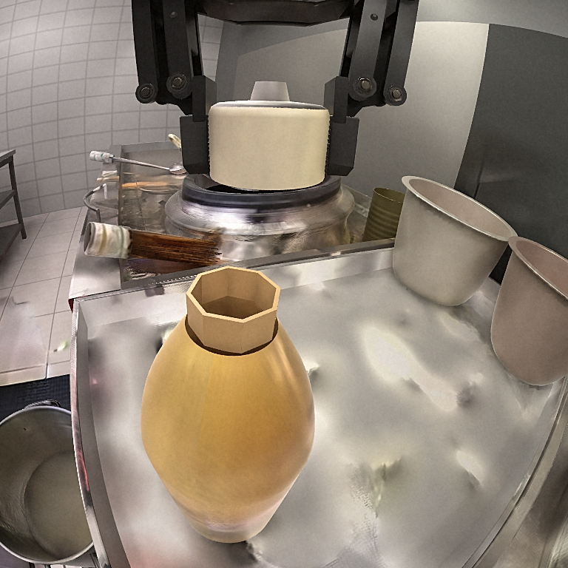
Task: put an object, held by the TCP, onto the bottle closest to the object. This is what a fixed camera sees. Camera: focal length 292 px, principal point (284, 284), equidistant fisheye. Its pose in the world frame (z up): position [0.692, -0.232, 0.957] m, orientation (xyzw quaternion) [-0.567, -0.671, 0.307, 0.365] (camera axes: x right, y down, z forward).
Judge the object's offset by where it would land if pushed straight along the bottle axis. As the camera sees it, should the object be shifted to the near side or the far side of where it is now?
the near side
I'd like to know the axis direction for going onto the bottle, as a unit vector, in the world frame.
[0.00, 0.00, -1.00]
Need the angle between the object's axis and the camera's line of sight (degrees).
73.6
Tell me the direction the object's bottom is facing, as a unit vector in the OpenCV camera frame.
[-0.06, 0.79, 0.61]
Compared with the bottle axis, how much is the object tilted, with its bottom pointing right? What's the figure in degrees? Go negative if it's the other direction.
5.2
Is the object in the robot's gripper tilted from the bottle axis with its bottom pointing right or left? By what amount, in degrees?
5.2° right
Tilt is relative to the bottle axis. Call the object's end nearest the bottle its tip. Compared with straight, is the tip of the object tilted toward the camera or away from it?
The tip is tilted 3.8° away from the camera.
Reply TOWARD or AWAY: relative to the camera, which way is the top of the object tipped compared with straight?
TOWARD
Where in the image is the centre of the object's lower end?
(267, 175)
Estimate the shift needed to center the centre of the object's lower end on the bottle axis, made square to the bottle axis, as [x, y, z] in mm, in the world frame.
[18.1, -4.2, 0.0]
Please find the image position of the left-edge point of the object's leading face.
(210, 175)
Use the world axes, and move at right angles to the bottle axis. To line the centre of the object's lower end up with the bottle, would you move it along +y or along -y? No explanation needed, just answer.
-y
